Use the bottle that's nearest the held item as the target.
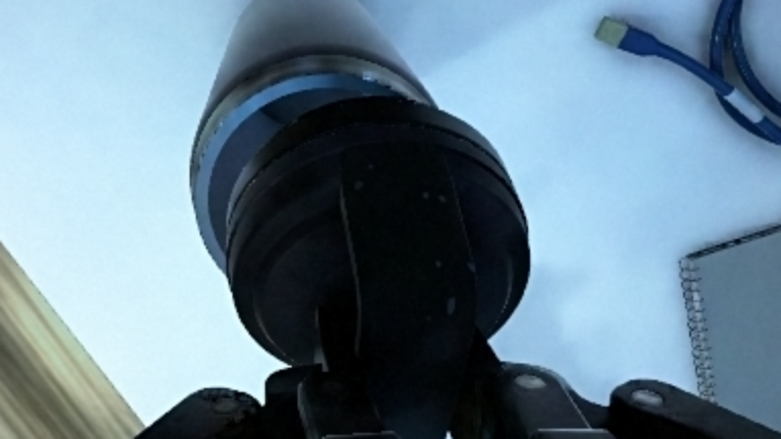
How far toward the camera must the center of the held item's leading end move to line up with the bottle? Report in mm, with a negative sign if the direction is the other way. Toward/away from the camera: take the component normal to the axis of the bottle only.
-2.3
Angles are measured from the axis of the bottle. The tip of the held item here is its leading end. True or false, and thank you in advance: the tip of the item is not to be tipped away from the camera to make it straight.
False
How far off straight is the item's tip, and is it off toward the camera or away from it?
16°, toward the camera
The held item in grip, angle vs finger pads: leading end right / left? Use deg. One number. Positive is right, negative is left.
0
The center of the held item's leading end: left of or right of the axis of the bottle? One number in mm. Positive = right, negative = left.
11.2
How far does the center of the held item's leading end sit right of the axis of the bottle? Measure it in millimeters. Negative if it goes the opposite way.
11.2
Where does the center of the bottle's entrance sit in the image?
(326, 204)
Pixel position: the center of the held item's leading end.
(366, 204)
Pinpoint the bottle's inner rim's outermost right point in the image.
(443, 179)
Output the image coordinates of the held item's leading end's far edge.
(382, 289)
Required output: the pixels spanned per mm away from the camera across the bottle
3.1
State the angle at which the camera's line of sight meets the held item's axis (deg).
40
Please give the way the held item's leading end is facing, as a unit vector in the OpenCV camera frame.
[-0.05, -0.65, 0.76]
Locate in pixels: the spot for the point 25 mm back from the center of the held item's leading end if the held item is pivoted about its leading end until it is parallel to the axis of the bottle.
(376, 243)
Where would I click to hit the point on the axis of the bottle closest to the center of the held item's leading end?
(328, 220)
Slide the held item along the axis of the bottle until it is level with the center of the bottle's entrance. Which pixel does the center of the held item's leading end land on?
(361, 189)
